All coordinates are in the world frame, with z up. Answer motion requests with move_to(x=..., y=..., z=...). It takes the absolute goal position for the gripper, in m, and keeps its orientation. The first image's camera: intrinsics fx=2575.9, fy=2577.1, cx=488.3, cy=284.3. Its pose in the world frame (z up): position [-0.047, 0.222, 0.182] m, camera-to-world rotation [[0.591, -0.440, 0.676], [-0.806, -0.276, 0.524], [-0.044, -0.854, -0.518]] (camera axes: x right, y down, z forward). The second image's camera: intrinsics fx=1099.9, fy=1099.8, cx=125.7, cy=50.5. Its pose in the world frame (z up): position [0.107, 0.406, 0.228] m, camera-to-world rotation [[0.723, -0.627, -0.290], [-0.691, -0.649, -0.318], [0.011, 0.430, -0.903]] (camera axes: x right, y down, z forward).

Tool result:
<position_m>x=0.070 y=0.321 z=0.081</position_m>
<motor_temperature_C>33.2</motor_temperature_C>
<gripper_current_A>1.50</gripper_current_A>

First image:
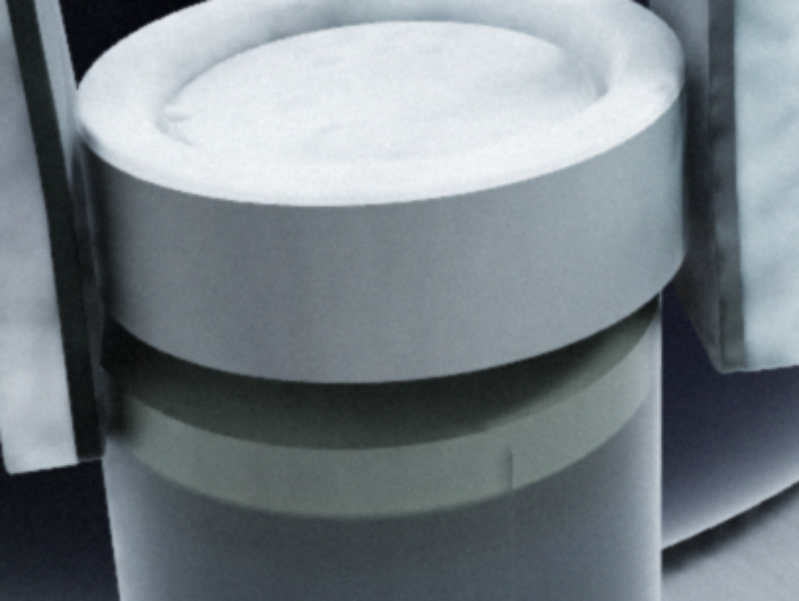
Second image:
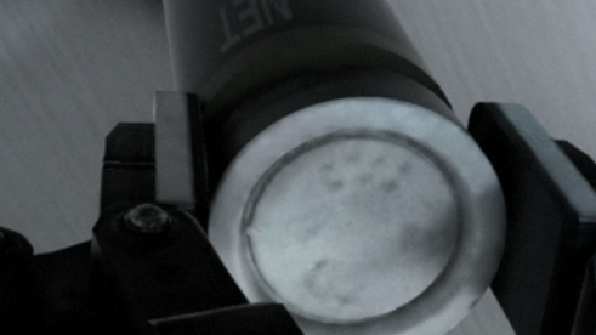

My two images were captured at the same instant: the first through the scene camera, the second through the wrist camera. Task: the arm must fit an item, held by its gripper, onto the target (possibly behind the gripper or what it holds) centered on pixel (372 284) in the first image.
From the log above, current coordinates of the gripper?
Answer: x=0.070 y=0.321 z=0.081
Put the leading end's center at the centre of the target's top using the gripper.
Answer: move_to(x=0.071, y=0.324, z=0.076)
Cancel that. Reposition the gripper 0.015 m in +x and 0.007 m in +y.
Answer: move_to(x=0.085, y=0.328, z=0.081)
